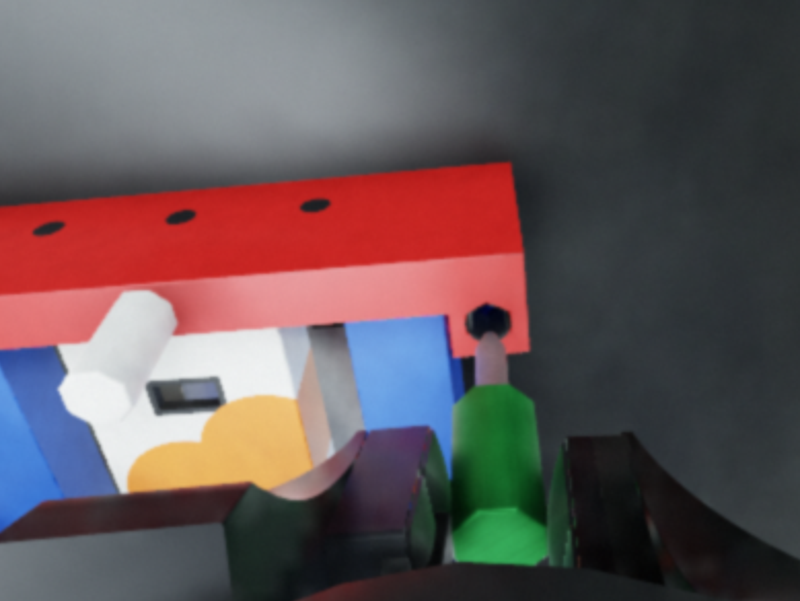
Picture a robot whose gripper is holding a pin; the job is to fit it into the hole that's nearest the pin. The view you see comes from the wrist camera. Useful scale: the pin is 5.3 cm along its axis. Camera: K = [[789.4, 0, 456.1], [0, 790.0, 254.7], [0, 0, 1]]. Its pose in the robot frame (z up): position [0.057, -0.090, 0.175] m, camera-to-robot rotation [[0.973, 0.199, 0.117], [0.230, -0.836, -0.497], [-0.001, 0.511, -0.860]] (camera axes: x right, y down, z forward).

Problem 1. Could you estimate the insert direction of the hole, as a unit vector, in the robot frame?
[0.00, 0.00, -1.00]
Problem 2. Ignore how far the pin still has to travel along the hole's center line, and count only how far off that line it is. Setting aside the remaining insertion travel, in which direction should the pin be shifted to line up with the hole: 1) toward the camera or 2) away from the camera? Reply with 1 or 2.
1
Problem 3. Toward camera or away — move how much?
1.7 mm toward the camera.
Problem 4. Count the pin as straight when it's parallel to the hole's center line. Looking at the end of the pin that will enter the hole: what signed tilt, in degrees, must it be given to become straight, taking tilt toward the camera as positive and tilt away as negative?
3°
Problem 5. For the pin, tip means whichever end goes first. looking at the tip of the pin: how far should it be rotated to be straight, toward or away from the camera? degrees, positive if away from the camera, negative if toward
-3°
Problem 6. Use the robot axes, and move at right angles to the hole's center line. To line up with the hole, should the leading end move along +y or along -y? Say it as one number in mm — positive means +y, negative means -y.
+1.5
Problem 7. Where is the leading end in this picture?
(489, 337)
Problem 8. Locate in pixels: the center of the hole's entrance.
(488, 324)
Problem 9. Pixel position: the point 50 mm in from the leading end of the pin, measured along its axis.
(499, 529)
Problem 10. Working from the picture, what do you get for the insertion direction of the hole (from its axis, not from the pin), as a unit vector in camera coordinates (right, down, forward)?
[0.00, -0.51, 0.86]
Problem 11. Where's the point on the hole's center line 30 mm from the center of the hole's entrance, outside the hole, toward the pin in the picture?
(494, 427)
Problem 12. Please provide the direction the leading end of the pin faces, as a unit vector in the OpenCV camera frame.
[0.01, -0.47, 0.88]
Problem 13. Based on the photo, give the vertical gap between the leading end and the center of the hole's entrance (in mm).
2.0 mm
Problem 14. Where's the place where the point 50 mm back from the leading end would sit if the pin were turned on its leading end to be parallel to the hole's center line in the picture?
(501, 541)
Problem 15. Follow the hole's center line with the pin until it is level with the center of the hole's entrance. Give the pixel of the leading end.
(489, 331)
